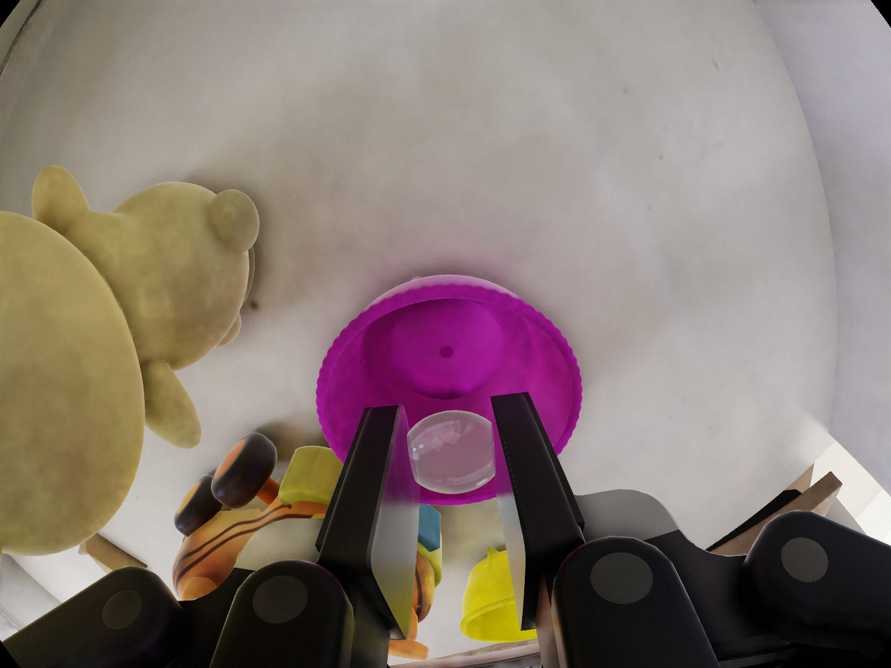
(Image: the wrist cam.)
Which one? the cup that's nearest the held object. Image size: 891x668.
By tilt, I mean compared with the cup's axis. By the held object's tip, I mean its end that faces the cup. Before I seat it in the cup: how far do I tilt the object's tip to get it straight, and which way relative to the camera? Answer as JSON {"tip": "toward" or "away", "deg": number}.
{"tip": "toward", "deg": 4}
